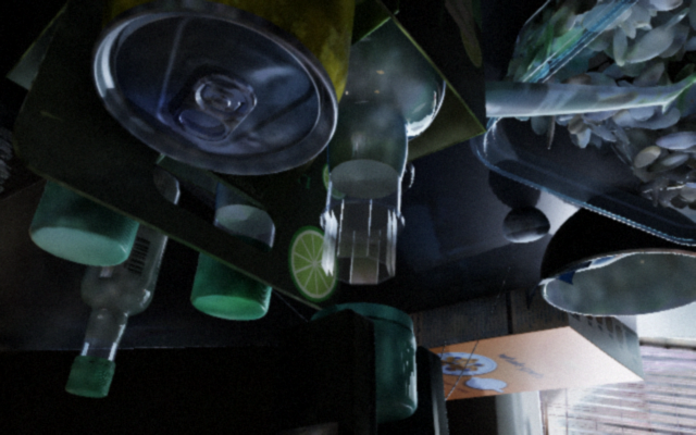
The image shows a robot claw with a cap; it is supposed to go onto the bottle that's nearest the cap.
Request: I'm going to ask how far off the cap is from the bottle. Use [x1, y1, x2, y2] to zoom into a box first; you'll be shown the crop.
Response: [270, 150, 460, 340]
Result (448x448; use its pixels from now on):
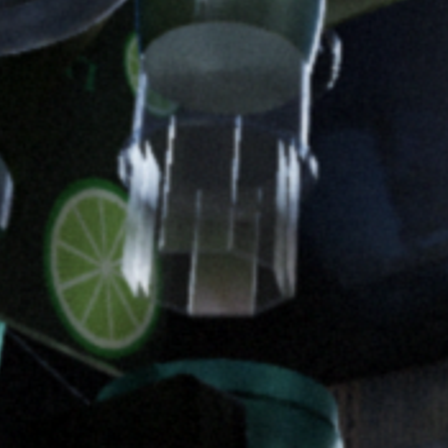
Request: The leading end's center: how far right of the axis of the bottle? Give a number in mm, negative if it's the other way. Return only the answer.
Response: 2
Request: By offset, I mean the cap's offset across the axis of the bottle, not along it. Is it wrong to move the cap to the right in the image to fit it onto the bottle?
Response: Yes
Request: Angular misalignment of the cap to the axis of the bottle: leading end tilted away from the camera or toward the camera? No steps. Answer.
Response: away
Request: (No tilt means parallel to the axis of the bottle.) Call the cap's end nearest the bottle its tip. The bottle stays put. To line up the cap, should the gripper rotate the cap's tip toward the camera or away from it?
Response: Rotate the tip 3° toward the camera.
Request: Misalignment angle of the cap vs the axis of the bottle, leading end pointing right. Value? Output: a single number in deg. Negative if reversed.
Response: -3
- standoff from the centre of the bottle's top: 18 mm
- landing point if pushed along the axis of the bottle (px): (226,248)
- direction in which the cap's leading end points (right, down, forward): [0.02, -0.84, 0.55]
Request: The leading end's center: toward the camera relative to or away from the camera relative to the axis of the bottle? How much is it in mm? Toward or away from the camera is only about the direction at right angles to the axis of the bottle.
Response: toward, 10 mm
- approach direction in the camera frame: [0.08, -0.87, 0.49]
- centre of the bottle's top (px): (208,283)
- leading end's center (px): (215,408)
